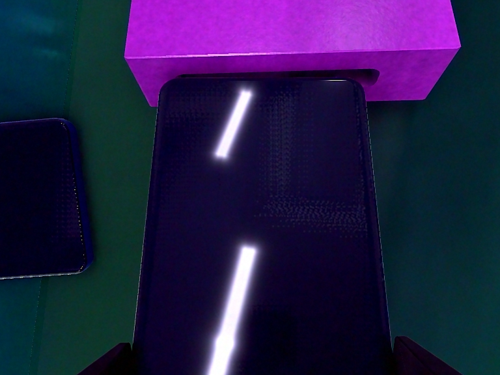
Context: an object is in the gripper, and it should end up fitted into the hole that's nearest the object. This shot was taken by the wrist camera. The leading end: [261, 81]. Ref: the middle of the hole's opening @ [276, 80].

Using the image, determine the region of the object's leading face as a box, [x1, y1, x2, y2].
[166, 74, 357, 88]
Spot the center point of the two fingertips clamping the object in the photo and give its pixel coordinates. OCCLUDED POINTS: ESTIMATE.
[260, 357]
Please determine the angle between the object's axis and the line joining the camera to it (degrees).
55
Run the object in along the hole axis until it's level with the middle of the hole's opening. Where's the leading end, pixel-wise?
[261, 75]
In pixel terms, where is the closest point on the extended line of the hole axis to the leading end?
[276, 87]
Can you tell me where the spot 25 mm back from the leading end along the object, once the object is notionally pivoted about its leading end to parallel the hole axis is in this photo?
[262, 143]
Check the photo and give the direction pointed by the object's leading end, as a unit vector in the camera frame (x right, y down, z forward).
[0.01, -0.94, 0.34]
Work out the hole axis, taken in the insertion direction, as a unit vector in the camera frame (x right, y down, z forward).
[0.00, -0.94, 0.34]
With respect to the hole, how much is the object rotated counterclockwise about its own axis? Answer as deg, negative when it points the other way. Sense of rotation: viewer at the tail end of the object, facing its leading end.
-1
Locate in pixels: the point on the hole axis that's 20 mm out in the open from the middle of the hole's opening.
[277, 128]
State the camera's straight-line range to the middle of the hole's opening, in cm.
15.0 cm
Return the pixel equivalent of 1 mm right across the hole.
2.7
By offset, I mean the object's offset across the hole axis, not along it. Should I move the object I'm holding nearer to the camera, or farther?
I should move it farther.
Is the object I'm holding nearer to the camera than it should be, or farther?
It's nearer than it should be.
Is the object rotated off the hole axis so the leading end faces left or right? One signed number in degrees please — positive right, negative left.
1
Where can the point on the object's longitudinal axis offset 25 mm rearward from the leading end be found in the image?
[261, 143]
